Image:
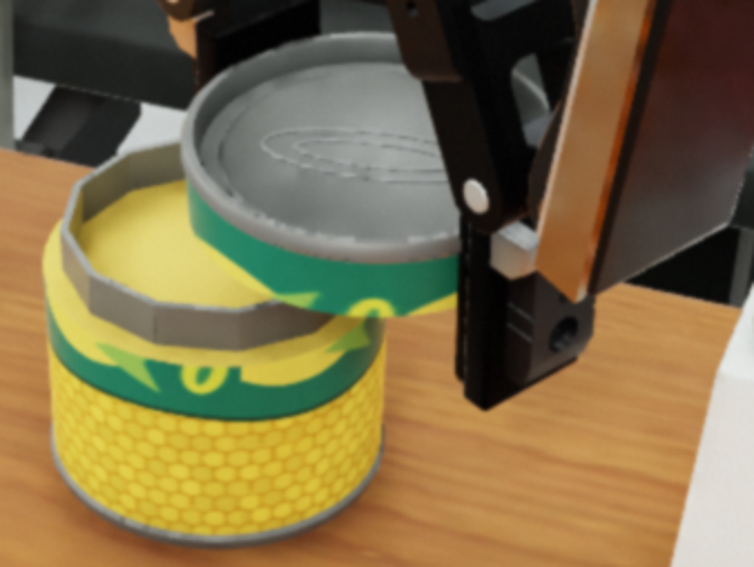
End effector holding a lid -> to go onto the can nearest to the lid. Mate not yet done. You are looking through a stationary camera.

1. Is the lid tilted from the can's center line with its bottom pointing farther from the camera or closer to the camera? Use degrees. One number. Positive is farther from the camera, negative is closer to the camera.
0

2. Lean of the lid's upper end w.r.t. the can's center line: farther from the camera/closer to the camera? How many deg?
0°

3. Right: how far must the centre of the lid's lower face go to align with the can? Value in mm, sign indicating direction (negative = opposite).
-27.3

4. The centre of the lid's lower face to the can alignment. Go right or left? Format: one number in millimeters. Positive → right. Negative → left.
-27.3

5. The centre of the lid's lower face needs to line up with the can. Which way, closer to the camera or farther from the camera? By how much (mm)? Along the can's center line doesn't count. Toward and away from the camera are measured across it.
farther, 22.4 mm

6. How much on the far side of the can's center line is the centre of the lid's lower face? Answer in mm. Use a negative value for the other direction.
-22.4

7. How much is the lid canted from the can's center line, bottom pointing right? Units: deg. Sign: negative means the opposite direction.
1

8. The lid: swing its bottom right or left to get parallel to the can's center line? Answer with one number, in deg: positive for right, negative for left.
-1

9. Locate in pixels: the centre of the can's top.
x=217, y=219

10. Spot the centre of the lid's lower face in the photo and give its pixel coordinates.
x=374, y=204

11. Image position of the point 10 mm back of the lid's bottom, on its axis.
x=375, y=154

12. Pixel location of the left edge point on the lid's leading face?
x=187, y=202

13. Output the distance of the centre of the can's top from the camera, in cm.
46.0 cm

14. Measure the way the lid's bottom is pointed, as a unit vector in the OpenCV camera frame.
[-0.04, 0.72, 0.69]

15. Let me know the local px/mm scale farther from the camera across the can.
3.2

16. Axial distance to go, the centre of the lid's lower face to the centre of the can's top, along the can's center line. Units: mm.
19.5 mm

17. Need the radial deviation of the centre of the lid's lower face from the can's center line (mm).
35.3 mm
